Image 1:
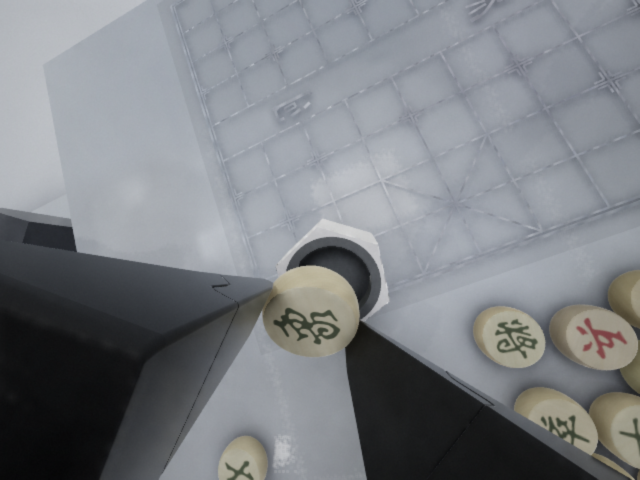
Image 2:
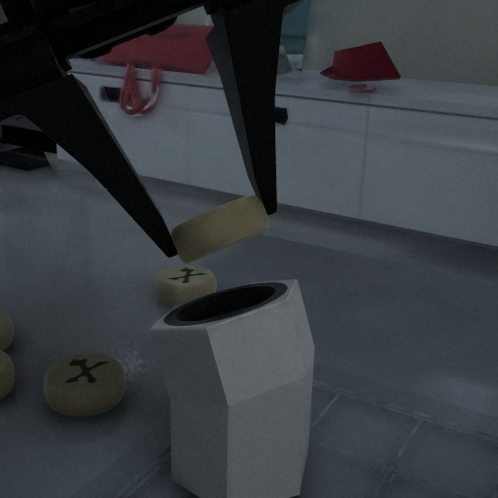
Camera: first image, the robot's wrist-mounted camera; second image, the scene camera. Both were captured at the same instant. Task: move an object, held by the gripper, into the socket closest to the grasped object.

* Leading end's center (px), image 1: (312,300)
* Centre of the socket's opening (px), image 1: (332,283)
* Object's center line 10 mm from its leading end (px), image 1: (310,318)
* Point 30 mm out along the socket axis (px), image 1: (327,316)
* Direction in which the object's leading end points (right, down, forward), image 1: [0.07, -0.42, 0.90]
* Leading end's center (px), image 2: (227,246)
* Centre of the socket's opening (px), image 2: (225,302)
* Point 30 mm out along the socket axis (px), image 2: (204,224)
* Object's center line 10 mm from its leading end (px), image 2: (216,221)
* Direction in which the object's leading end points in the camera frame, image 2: [0.40, 0.92, -0.02]
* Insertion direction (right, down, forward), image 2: [0.25, 0.96, 0.15]
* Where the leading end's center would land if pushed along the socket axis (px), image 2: (241,296)
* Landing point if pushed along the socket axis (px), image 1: (318,282)

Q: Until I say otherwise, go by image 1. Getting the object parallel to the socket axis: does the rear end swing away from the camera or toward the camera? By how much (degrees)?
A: Toward, 12°

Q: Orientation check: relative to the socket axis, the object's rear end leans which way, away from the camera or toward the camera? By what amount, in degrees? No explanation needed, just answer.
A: Away, 12°

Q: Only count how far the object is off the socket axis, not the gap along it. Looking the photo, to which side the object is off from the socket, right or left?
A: Left

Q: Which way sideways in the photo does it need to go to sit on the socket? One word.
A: right

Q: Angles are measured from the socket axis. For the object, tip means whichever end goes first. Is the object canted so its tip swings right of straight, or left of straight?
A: Left

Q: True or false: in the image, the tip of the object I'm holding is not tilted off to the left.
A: False

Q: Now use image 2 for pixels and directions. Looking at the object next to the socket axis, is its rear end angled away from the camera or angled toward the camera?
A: Away

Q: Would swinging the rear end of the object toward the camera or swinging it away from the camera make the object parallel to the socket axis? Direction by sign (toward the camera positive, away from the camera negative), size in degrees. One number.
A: 10

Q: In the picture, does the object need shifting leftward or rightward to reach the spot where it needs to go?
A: It needs shifting leftward.

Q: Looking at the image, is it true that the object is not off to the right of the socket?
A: No
